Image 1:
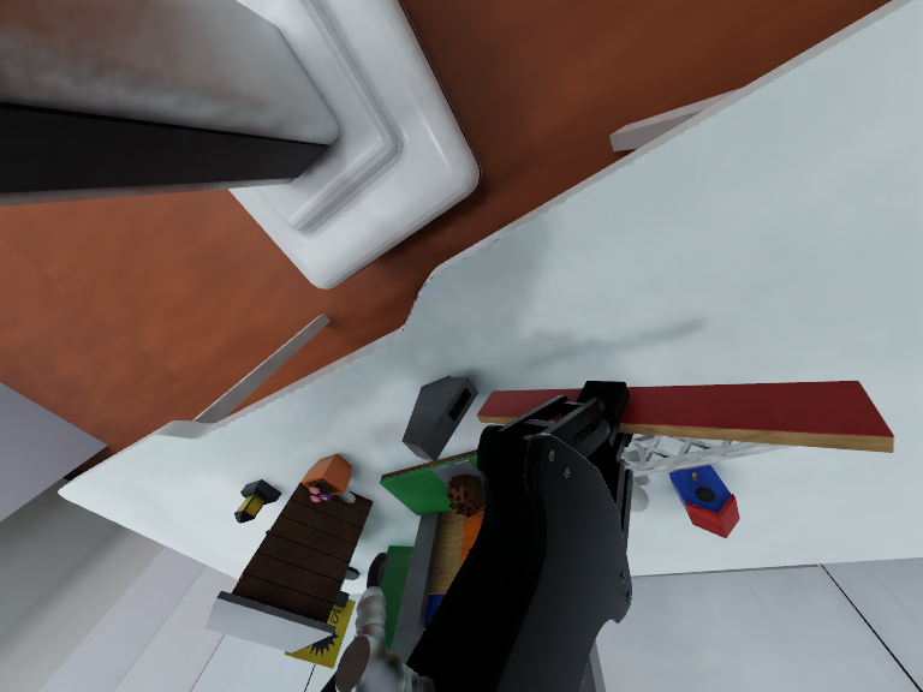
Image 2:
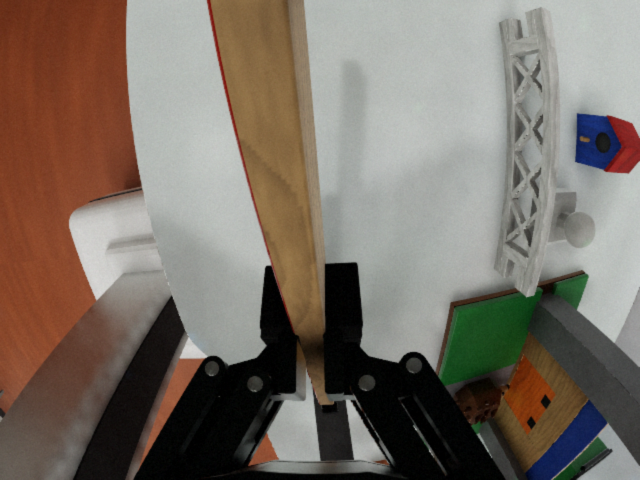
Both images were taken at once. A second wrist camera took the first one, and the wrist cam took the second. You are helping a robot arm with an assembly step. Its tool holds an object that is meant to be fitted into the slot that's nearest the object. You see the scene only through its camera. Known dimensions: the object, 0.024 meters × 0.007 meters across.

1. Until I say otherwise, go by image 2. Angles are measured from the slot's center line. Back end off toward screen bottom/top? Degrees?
Toward screen top, 3°

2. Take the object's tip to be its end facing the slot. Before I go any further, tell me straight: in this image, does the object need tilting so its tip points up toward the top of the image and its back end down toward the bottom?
Yes

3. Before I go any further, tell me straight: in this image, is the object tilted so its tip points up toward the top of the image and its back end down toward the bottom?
No

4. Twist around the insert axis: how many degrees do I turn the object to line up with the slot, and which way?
6°, counterclockwise
